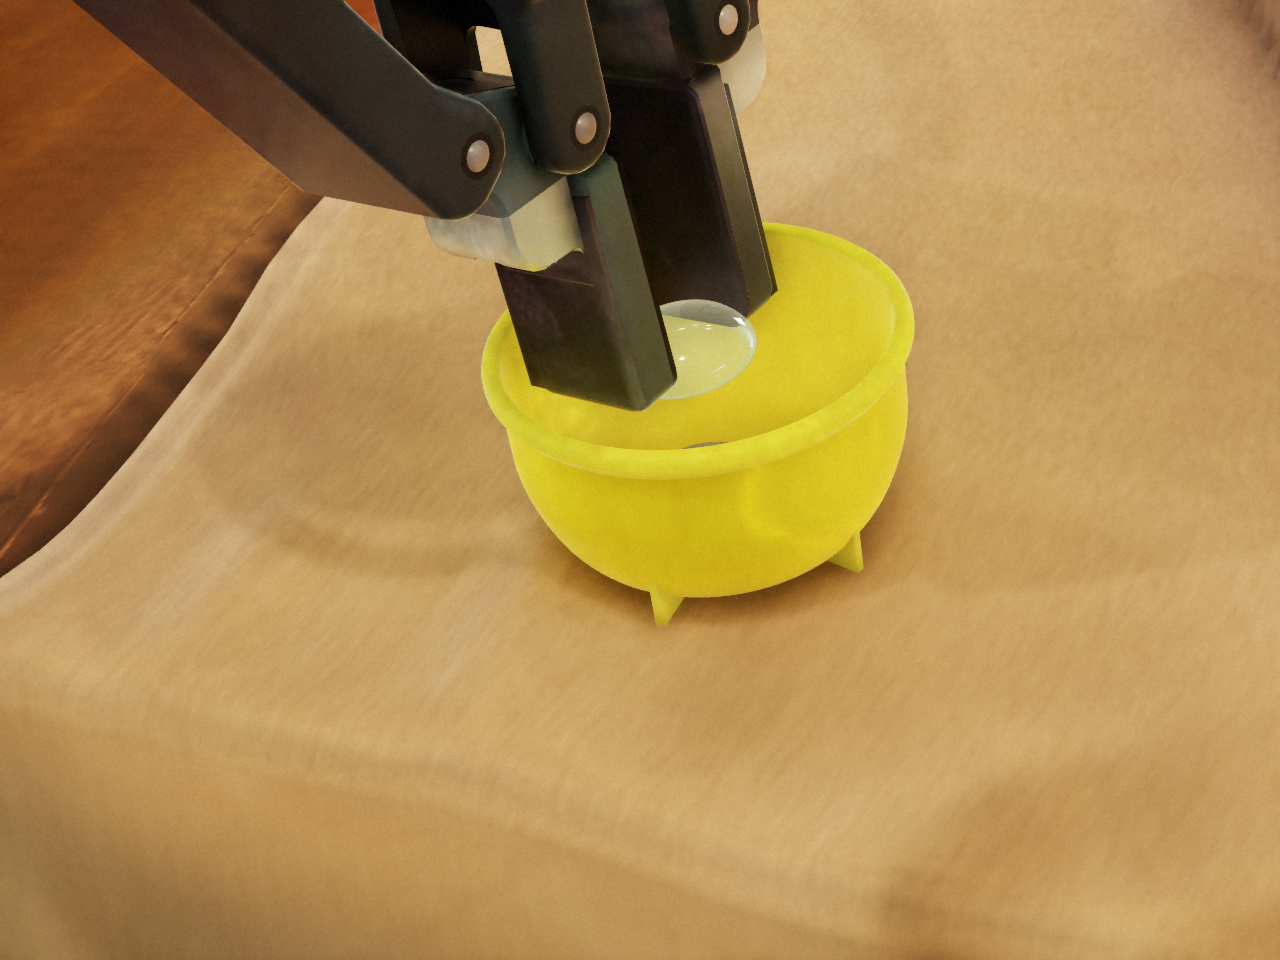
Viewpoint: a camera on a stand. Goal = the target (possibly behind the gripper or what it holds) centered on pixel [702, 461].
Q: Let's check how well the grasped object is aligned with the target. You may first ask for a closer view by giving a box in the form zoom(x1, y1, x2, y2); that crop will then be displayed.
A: zoom(560, 300, 820, 560)
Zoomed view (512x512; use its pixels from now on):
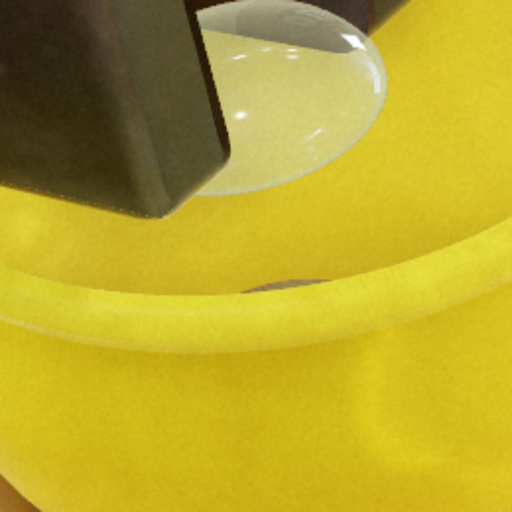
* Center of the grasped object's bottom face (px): (249, 132)
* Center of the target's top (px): (280, 317)
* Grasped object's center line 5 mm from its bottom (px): (236, 72)
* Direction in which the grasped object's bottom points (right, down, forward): [0.20, 0.82, 0.54]
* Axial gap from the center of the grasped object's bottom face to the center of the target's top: 15.9 mm
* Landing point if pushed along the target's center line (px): (280, 316)
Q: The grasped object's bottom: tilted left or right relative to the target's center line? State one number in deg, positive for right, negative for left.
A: 3
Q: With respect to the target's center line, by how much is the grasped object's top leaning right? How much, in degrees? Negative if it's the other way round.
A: -3
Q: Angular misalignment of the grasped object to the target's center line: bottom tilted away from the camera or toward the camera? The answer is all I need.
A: Toward
